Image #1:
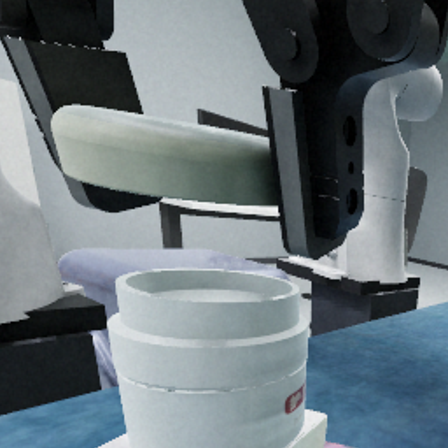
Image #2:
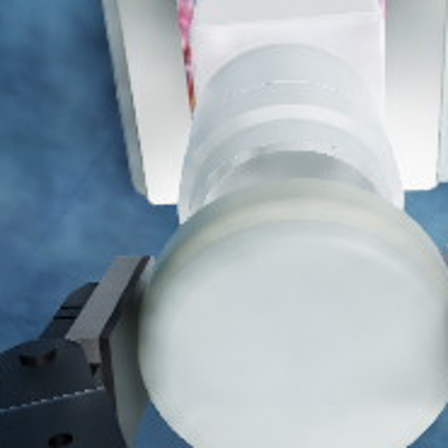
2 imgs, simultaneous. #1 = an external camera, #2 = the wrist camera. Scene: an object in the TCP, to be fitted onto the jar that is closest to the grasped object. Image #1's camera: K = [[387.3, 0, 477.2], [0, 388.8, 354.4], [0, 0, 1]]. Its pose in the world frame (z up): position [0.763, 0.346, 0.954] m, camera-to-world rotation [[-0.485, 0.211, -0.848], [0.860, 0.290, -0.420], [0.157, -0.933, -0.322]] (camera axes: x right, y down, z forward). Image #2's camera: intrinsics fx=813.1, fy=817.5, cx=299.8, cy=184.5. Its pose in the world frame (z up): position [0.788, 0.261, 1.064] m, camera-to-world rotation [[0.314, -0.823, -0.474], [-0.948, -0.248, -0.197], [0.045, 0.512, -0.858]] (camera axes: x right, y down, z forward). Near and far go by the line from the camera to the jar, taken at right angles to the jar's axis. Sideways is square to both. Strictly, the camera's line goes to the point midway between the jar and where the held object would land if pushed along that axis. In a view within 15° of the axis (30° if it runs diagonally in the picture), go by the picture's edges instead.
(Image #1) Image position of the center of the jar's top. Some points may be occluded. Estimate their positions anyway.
[217, 283]
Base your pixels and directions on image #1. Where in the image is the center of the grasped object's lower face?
[209, 186]
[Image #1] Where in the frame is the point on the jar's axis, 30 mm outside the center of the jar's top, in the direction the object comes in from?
[210, 171]
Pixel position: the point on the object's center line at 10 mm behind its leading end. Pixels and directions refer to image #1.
[204, 145]
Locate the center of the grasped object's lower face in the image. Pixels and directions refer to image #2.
[300, 317]
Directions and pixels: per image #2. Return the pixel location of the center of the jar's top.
[293, 236]
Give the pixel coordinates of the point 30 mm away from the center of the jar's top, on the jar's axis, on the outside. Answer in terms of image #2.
[299, 333]
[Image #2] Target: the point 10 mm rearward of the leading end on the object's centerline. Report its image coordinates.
[300, 351]
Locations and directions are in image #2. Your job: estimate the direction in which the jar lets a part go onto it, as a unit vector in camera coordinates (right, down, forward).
[-0.04, -0.51, 0.86]
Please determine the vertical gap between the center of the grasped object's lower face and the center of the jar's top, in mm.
26 mm
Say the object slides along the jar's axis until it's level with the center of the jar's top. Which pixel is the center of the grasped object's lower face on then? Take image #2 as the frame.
[294, 234]
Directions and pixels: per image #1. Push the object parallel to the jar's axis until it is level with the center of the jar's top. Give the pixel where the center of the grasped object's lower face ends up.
[215, 283]
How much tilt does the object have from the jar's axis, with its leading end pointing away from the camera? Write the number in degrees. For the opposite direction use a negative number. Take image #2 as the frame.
6
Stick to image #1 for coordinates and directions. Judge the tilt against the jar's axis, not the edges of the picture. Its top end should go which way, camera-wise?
Away from the camera.
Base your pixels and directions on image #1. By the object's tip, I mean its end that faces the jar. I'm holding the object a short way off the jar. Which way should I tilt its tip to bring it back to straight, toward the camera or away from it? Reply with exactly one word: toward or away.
toward
